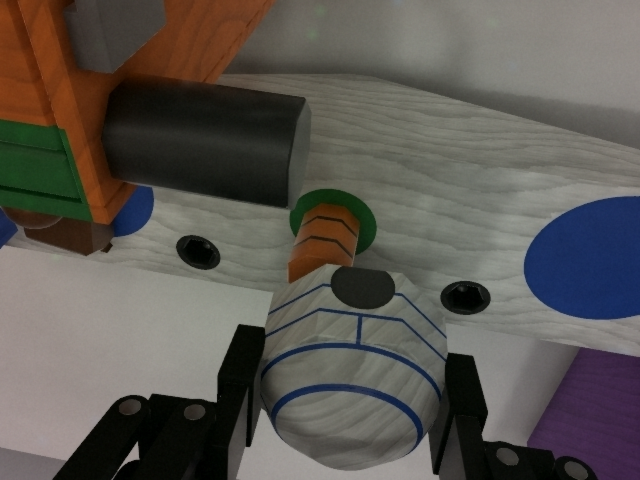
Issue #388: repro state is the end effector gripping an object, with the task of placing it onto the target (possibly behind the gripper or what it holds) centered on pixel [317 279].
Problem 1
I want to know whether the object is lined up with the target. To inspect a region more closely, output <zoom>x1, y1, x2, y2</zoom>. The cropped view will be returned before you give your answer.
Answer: <zoom>230, 150, 560, 480</zoom>
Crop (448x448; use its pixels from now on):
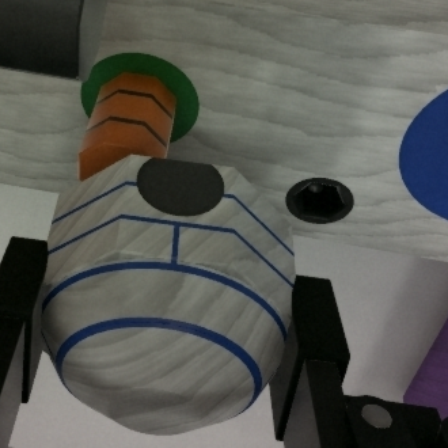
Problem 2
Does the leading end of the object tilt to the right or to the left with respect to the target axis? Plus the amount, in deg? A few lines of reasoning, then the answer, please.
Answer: Leading end at (169, 239)
30 mm back along its center line: (154, 407)
If it were straight, that would be at (140, 403)
The difference has a component of 14.6 px to the right
At about 7.27 px/mm, that's 14.6 / 7.27 = 2.0 mm
Its tail end leans asin(2.0 / 30) = 4° that way, so its leading end points to the left
So: 4° left
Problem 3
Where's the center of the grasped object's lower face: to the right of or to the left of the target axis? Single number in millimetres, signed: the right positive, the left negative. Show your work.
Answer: Leading end at (169, 239), target at (118, 175)
Gap along the axis ≈ 9.3 mm
Pushed straight on, it lands at (176, 200)
Its miss has a component of 61.4 px to the right
Scale that way ≈ 5.61 px/mm
Offset = 61.4 / 5.61 = 10.9 mm
So: 10.9
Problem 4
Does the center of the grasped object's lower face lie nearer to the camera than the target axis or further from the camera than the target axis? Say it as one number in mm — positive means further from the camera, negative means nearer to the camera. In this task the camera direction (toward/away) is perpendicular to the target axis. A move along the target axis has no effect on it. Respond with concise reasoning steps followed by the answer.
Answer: Leading end at (169, 239), target at (118, 175)
Gap along the axis ≈ 9.3 mm
Pushed straight on, it lands at (176, 200)
Its miss has a component of 10.9 px further from the camera
Scale that way ≈ 3.9 px/mm
Offset = 10.9 / 3.9 = 2.8 mm
So: 2.8
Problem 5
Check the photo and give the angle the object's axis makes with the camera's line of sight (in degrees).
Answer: 50
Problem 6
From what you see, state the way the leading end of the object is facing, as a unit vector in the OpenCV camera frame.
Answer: [0.12, -0.65, 0.75]
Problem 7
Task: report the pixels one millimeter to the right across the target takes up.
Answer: 5.6
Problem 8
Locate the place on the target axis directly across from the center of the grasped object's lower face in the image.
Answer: (108, 214)
